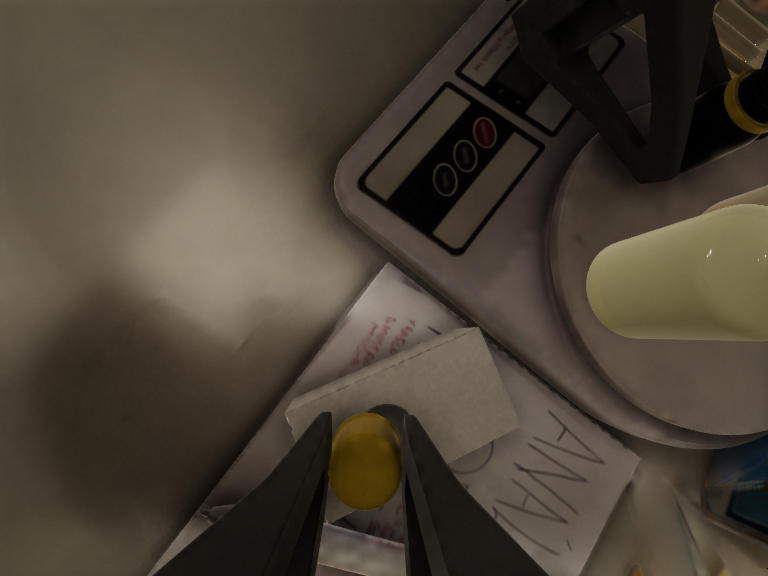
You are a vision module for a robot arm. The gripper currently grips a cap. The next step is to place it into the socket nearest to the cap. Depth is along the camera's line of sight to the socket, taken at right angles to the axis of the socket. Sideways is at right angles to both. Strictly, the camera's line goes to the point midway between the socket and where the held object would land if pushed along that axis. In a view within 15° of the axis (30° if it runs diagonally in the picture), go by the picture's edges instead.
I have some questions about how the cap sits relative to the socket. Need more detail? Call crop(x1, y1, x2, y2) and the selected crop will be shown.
crop(230, 320, 450, 540)
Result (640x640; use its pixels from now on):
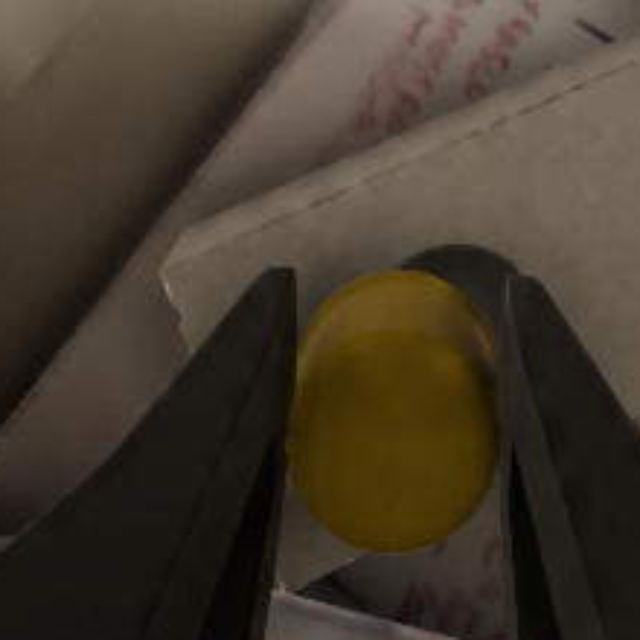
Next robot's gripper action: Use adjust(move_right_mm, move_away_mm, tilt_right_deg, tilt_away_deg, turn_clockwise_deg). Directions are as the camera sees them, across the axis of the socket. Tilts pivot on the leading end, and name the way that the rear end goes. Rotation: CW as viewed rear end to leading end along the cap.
adjust(7.2, 3.8, 6, 2, 0)
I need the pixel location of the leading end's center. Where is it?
(398, 375)
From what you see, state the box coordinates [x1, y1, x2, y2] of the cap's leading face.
[295, 269, 500, 484]
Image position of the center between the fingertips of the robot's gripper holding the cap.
(399, 319)
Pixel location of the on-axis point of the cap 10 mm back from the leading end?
(395, 408)
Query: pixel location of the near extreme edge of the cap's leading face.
(358, 278)
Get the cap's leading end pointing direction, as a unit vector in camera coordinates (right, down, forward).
[-0.02, 0.12, 0.99]
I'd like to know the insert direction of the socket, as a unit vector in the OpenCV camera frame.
[-0.14, 0.13, 0.98]
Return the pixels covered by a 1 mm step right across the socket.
8.5
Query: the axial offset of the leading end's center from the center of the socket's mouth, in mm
13.6
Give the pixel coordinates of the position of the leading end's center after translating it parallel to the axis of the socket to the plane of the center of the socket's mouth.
(387, 340)
